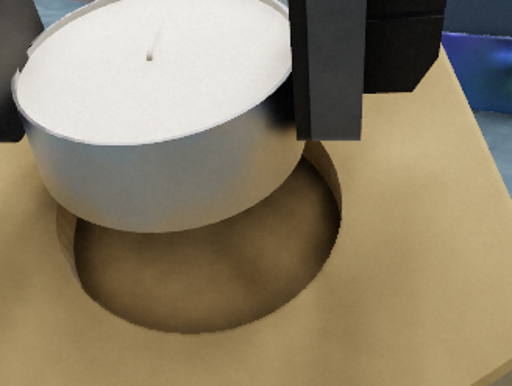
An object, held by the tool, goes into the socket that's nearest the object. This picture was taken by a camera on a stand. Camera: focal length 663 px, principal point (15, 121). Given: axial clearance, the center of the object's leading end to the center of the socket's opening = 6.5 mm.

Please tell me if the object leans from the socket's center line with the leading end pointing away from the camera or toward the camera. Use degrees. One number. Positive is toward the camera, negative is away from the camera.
12
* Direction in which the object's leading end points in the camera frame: [0.29, 0.77, 0.57]
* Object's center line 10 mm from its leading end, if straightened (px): (149, 93)
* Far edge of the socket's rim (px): (153, 100)
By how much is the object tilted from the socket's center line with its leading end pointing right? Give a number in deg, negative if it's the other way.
-6
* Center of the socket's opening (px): (187, 198)
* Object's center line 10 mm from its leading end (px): (153, 81)
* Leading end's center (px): (164, 136)
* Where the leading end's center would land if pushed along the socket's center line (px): (173, 161)
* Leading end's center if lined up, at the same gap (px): (179, 173)
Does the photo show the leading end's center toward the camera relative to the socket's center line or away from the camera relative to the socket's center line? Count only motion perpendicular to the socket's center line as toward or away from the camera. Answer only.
Away
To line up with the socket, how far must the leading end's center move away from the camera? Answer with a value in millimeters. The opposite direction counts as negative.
-7.0
